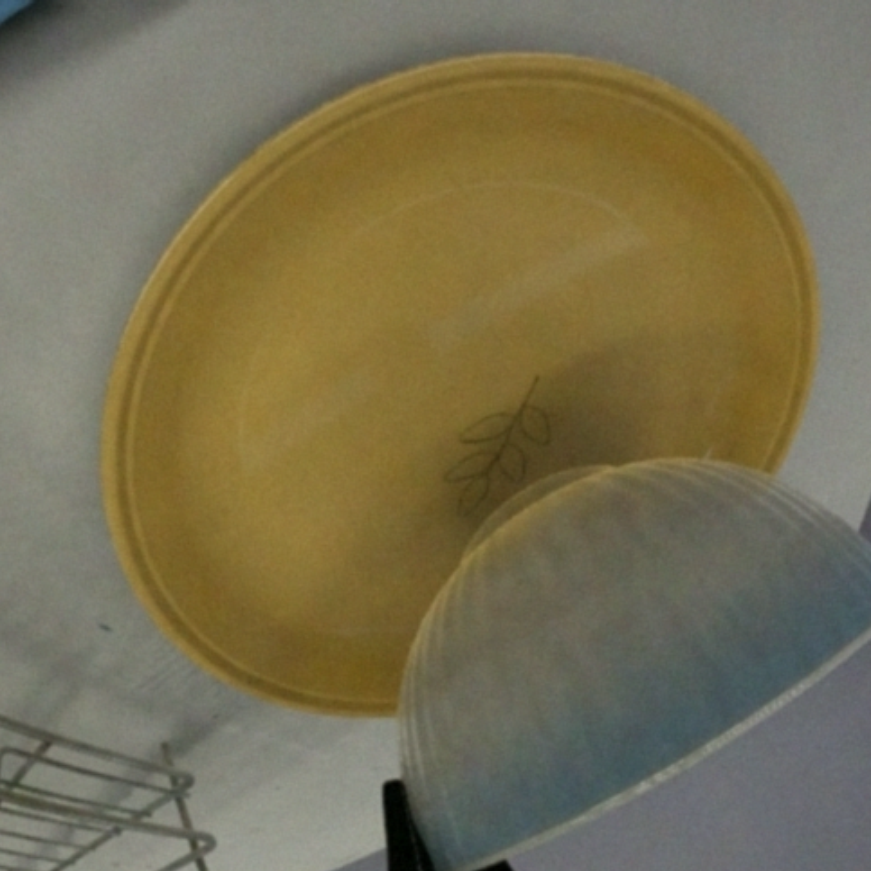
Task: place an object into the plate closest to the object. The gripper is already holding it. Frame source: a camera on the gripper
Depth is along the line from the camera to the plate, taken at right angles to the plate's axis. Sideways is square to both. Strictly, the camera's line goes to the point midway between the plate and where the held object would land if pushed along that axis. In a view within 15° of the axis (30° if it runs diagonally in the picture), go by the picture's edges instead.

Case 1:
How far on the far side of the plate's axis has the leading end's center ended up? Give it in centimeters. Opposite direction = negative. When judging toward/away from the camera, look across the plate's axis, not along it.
0.8
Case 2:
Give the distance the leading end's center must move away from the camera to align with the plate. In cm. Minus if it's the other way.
-0.8
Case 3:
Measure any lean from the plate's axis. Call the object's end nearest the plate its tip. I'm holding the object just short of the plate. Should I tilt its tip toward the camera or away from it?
Away from the camera.
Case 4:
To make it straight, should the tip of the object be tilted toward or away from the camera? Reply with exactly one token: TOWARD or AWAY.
AWAY
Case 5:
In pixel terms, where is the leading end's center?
(548, 532)
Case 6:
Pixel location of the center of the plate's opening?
(538, 497)
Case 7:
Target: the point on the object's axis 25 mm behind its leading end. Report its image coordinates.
(598, 614)
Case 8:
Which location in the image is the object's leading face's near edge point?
(515, 490)
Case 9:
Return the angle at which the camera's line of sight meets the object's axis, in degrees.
63 deg
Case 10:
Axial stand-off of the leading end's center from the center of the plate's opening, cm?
0.5 cm
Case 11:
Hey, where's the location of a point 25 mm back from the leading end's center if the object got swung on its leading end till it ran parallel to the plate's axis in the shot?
(598, 605)
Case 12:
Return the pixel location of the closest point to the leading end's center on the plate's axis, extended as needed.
(547, 509)
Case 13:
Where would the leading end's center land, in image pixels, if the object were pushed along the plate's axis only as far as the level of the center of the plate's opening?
(539, 520)
